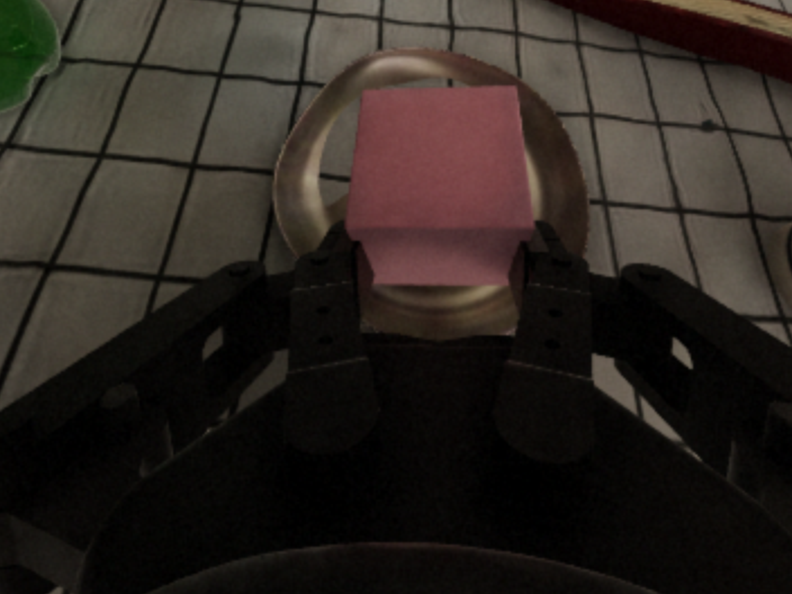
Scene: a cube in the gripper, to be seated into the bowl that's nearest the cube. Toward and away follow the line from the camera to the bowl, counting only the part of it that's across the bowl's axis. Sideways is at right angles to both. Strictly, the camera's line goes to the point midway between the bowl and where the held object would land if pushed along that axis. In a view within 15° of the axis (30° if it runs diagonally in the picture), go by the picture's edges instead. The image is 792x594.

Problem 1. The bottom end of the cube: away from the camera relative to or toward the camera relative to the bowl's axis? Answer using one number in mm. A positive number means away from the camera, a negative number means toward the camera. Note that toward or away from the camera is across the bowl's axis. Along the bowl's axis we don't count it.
-23.1
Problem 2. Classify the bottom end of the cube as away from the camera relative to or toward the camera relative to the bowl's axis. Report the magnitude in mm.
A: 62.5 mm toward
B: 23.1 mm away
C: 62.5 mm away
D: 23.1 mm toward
D
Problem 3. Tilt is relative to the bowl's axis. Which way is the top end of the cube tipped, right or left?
It's tipped left.
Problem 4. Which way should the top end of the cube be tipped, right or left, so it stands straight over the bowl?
It should be tipped right.
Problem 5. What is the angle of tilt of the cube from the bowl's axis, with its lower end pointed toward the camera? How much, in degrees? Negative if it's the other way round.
2
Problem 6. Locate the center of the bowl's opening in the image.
[435, 172]
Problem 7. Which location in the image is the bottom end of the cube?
[440, 220]
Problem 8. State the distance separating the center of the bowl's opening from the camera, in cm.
19.8 cm
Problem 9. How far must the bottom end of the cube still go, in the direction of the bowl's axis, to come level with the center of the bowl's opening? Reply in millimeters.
13.7 mm
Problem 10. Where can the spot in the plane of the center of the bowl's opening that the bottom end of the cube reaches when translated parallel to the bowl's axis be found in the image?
[433, 230]
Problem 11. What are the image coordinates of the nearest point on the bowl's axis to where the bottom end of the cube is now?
[441, 160]
